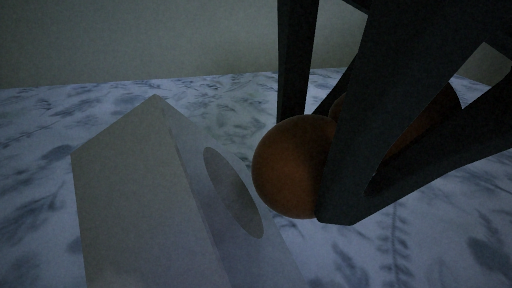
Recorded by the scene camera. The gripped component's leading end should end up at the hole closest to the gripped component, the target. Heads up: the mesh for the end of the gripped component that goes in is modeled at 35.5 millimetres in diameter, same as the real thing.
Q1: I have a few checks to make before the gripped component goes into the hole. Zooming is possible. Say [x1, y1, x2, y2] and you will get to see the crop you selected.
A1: [160, 78, 370, 288]
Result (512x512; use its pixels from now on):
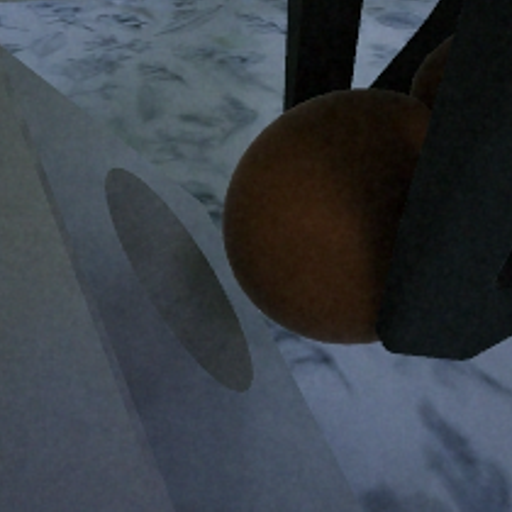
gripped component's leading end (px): [238, 280]
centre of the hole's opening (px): [183, 274]
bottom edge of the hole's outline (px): [250, 386]
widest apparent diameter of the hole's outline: 259 px
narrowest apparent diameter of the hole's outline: 69 px
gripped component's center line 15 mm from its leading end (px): [326, 230]
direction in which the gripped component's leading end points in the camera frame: [-0.86, 0.50, 0.08]
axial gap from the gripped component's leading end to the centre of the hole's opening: 5.6 mm
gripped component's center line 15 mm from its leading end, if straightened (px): [324, 226]
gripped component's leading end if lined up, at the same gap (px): [215, 253]
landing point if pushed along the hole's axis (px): [206, 299]
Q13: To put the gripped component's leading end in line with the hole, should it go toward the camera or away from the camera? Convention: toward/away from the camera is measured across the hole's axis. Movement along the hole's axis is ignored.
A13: toward
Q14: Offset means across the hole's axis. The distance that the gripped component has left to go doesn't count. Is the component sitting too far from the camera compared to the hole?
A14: Yes
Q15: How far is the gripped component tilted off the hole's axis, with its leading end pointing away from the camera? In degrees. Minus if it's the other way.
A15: -2
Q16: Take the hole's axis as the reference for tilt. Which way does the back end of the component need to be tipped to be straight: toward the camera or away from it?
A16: The back end needs to be tipped toward the camera.
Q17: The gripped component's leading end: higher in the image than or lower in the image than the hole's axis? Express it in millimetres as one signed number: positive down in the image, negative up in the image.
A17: 5.0
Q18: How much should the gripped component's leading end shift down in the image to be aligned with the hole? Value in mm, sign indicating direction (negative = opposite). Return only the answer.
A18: -5.0
